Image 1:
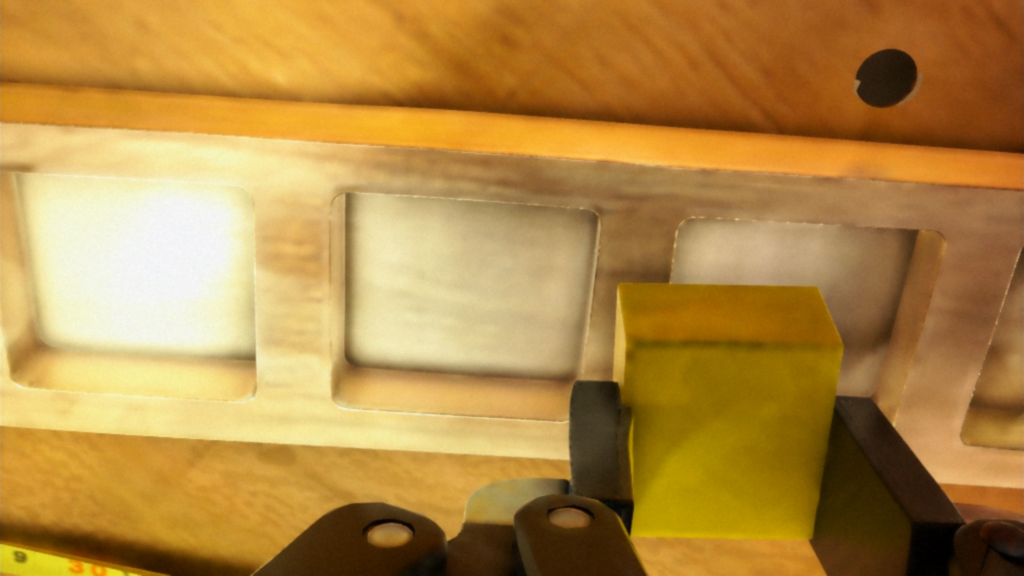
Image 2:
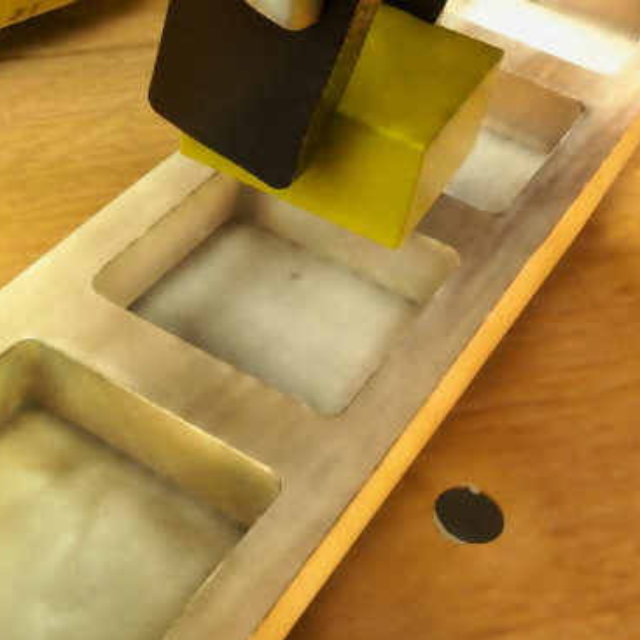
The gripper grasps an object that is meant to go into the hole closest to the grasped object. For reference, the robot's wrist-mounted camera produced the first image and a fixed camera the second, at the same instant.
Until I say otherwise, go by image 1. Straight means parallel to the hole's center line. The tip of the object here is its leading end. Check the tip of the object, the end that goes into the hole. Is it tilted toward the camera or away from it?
Away from it
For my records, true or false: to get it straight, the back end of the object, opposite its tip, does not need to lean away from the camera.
False
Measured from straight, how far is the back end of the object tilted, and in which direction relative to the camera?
2°, toward the camera
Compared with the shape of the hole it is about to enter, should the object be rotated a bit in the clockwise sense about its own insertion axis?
Yes
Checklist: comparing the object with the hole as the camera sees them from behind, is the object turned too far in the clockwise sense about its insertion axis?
No
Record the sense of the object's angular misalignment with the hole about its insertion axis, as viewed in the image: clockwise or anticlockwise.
anticlockwise
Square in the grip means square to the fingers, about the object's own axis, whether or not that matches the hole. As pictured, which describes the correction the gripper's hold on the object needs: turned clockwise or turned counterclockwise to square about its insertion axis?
It needs to be turned clockwise.
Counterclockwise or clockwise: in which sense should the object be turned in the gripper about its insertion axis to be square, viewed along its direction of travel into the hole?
Clockwise
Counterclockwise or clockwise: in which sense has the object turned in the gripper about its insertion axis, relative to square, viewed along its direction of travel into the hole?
Counterclockwise
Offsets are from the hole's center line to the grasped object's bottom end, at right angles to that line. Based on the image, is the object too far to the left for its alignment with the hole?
Yes
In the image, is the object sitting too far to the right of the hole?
No
